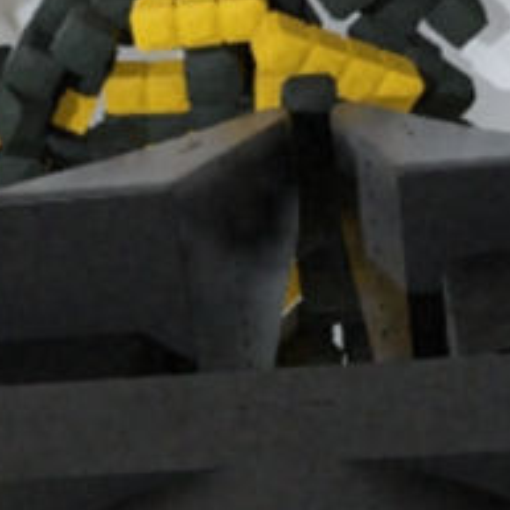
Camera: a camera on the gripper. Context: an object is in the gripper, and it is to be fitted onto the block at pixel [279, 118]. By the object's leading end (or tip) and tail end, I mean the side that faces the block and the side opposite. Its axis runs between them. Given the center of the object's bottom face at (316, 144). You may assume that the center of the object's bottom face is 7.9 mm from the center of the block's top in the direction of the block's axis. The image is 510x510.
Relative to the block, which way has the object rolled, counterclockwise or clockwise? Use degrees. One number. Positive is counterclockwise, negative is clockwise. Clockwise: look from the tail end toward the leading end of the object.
+6.2
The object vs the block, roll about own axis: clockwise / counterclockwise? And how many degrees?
counterclockwise, 6.2°
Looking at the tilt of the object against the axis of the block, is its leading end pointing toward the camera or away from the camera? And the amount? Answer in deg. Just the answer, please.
away, 9.7°
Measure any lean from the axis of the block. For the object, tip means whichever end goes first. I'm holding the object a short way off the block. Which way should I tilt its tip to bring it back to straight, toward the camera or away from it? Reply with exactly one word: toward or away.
toward
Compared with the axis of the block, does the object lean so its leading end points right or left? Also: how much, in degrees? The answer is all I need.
right, 0.9°
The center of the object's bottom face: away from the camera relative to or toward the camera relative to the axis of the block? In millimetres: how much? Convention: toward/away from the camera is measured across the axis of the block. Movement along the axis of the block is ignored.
toward, 0.5 mm
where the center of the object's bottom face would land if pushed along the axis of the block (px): (316, 116)
